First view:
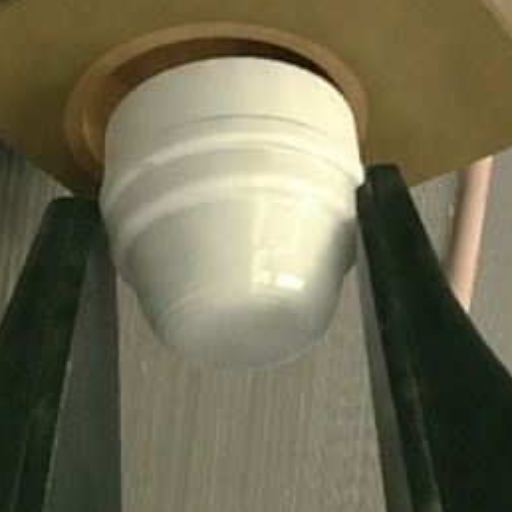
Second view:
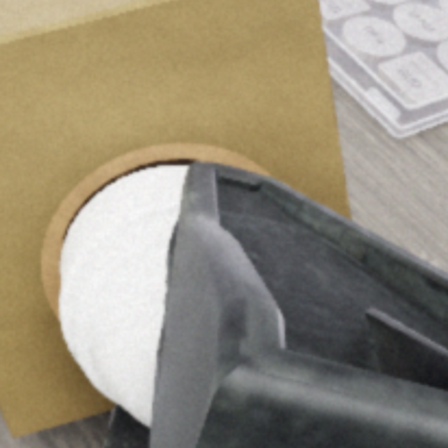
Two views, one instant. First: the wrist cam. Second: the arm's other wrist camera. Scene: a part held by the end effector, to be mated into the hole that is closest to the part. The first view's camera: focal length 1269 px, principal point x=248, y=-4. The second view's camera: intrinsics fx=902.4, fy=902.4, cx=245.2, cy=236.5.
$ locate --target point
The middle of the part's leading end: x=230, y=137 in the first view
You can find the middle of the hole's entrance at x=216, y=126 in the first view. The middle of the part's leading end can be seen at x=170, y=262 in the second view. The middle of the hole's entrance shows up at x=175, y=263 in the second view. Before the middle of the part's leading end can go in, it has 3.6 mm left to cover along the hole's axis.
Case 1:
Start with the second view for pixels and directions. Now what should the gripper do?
Shift the part 1 mm right and 3 mm farther from the camera. Then guide it straight in.
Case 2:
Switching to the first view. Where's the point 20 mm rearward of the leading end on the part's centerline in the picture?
x=237, y=265
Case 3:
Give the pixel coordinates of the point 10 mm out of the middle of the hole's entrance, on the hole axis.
x=218, y=185
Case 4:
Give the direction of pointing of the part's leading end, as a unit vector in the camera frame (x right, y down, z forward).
[-0.06, -0.73, 0.69]
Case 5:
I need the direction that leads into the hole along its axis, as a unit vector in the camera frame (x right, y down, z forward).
[-0.04, -0.71, 0.70]
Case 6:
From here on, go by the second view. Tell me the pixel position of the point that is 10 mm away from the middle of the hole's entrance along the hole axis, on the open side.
x=184, y=297
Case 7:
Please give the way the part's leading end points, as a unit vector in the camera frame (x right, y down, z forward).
[-0.22, -0.49, 0.84]
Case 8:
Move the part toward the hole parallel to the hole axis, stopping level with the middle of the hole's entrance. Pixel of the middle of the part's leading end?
x=167, y=250
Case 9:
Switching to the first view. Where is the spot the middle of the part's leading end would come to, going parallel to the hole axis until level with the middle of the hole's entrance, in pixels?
x=229, y=116
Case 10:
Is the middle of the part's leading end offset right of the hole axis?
Yes
